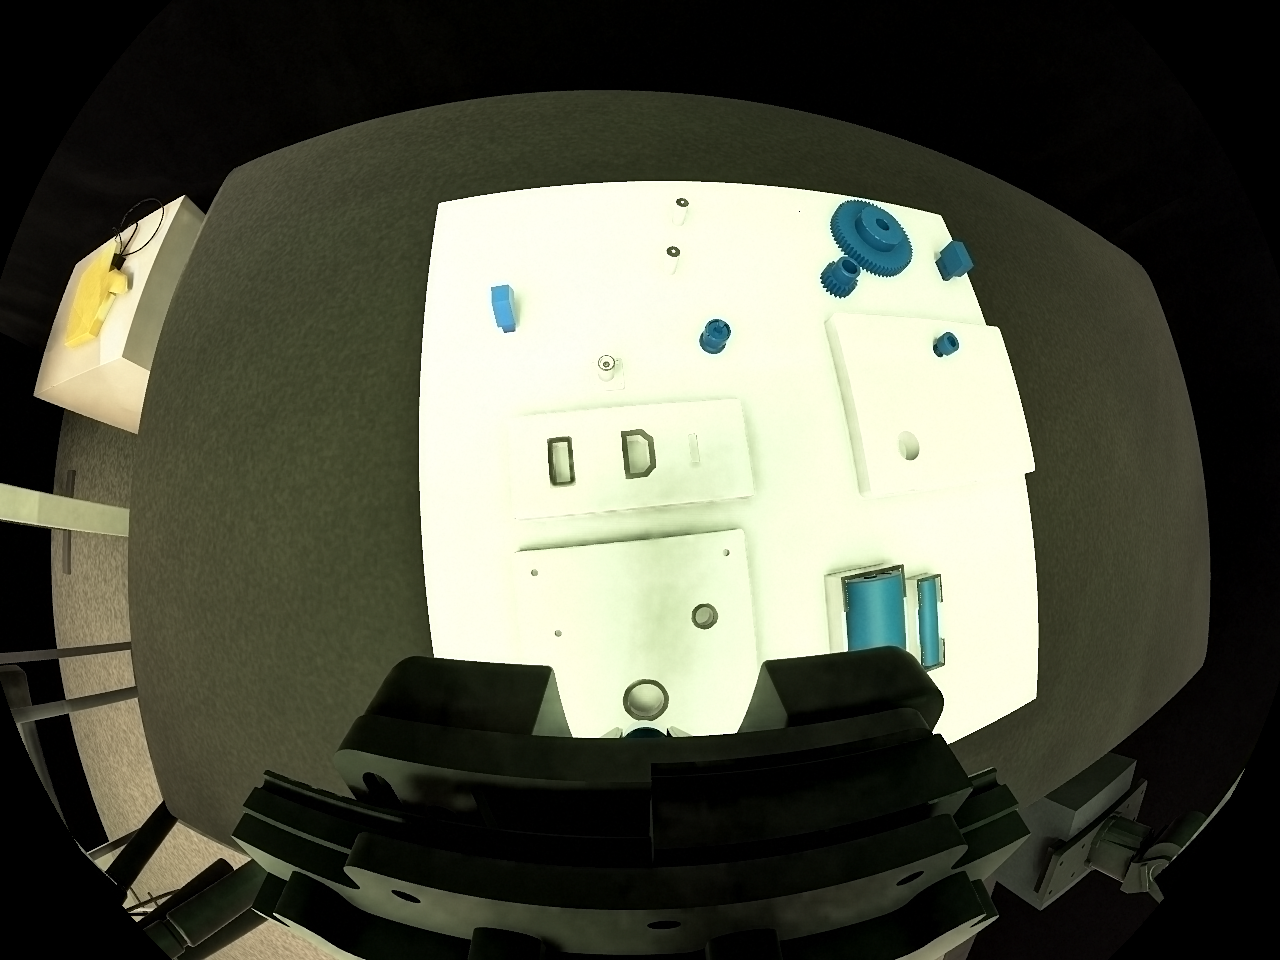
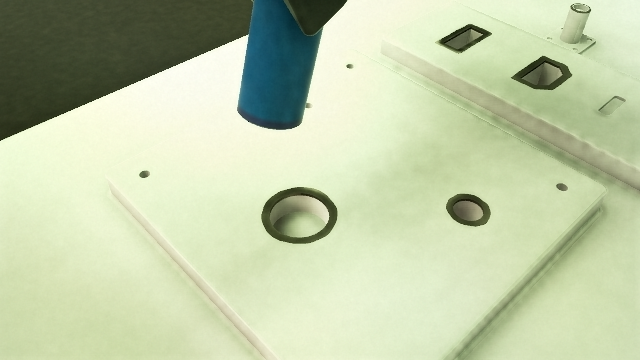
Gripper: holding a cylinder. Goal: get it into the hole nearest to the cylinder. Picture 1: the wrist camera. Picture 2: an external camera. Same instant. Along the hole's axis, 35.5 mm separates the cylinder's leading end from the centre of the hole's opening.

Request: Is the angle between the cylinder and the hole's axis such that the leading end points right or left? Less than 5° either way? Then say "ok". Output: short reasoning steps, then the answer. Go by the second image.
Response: Leading end at (269, 115)
20 mm back along its center line: (285, 35)
If it were straight, that would be at (264, 42)
The difference has a component of 20.4 px right
At about 4.54 px/mm, that's 20.4 / 4.54 = 4.5 mm
Its tail end leans asin(4.5 / 20) = 13° that way, so its leading end points left
Answer: Left

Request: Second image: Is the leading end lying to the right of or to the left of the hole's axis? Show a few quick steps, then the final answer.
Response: Leading end at (269, 115), hole at (299, 214)
Gap along the axis ≈ 35.5 mm
Pushed straight in, it lands at (276, 214)
Its miss has a component of 23.2 px left
Scale that way ≈ 3.49 px/mm
Offset = 23.2 / 3.49 = 6.6 mm
Answer: Left

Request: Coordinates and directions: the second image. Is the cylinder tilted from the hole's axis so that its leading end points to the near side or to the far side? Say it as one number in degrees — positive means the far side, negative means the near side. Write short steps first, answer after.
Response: If it were straight, the cylinder would be seen about 53° from end-on
It's seen about 66° from end-on
Its tail end leans 66 - 53 = 13° to the far side, so its leading end points to the near side
Answer: -13
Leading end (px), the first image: (643, 739)
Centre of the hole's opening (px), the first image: (646, 700)
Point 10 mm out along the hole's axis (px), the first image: (648, 707)
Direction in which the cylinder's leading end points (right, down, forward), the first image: [-0.01, 0.46, 0.89]
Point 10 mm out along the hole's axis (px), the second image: (298, 190)
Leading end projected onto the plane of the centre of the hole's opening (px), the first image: (637, 711)
